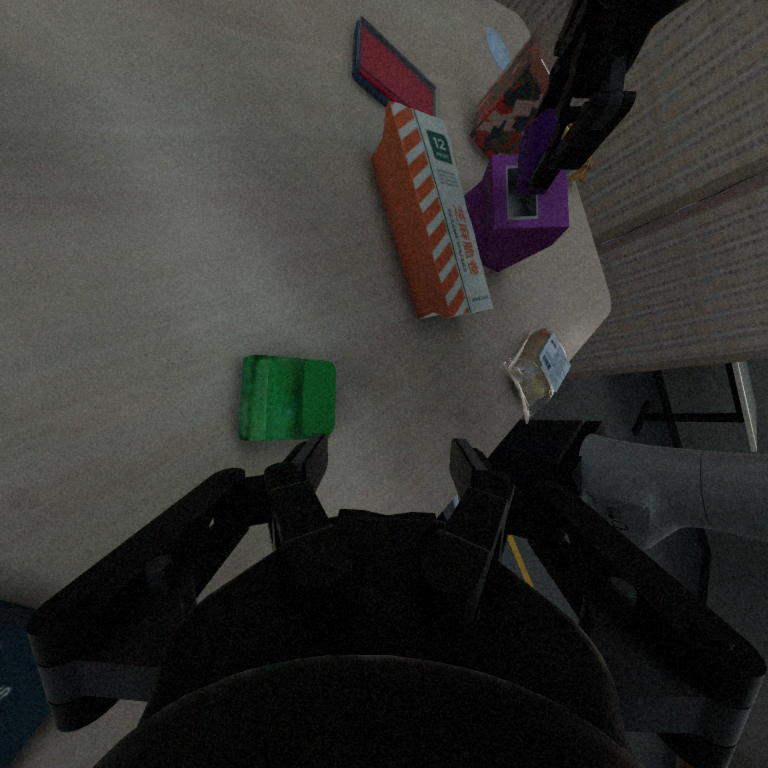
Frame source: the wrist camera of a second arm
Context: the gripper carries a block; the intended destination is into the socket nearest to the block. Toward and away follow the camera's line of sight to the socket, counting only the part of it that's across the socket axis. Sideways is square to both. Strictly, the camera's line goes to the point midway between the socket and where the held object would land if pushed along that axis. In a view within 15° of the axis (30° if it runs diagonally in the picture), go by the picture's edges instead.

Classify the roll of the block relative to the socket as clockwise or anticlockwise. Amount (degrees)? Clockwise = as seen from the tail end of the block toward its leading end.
clockwise, 5°
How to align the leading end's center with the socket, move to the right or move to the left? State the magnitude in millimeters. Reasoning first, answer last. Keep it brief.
Leading end at (531, 169), socket at (522, 191)
Gap along the axis ≈ 33.6 mm
Pushed straight in, it lands at (518, 193)
Its miss has a component of 2.7 px to the left
Scale that way ≈ 0.8 px/mm
Offset = 2.7 / 0.8 = 3.4 mm
Final answer: right, 3.4 mm
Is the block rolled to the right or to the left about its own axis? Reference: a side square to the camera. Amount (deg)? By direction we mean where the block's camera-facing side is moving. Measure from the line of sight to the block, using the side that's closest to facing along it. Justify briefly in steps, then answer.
Across its leading end, its midline runs from (517, 169) to (546, 169)
Square to the camera, that would run from (518, 164) to (544, 174)
So it's rolled about 22° to the right
Final answer: right, 22°
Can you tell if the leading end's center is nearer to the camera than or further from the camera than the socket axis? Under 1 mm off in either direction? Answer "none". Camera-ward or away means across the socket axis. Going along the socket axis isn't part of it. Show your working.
Leading end at (531, 169), socket at (522, 191)
Gap along the axis ≈ 33.6 mm
Pushed straight in, it lands at (518, 193)
Its miss has a component of 3.1 px nearer to the camera
Scale that way ≈ 0.76 px/mm
Offset = 3.1 / 0.76 = 4.1 mm
Final answer: nearer
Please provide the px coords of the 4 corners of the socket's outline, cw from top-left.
(507, 168), (534, 167), (536, 215), (509, 216)
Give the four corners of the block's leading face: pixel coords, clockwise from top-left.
(518, 143), (547, 144), (544, 195), (515, 194)
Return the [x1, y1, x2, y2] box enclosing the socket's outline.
[507, 167, 536, 216]
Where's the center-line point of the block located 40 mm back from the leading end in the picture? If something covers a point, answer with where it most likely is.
(551, 132)
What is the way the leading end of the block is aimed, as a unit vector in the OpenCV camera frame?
[0.08, 0.09, 0.99]
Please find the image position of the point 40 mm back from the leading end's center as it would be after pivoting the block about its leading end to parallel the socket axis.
(552, 132)
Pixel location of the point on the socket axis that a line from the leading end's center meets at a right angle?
(536, 167)
